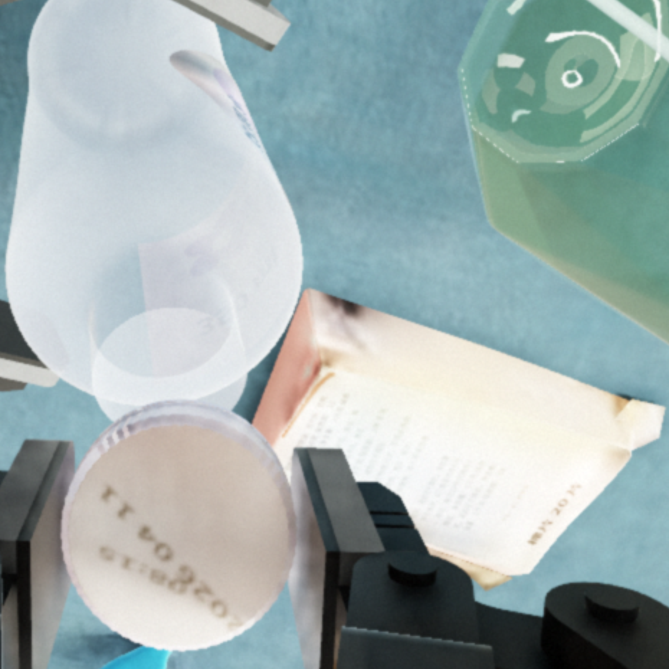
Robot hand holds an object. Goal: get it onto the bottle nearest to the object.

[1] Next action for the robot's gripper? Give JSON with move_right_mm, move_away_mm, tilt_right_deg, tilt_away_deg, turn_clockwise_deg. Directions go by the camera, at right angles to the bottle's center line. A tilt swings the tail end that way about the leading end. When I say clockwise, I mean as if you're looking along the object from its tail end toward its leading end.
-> {"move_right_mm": 1.7, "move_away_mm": -11.7, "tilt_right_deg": 2, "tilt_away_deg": 31, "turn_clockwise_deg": 0}
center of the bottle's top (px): [169, 375]
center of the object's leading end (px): [181, 508]
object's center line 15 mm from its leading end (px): [179, 527]
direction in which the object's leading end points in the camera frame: [0.03, 0.01, 1.00]
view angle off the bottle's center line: 33 degrees
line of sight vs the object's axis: 10 degrees
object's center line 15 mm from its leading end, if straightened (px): [192, 579]
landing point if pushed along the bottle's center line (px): [169, 436]
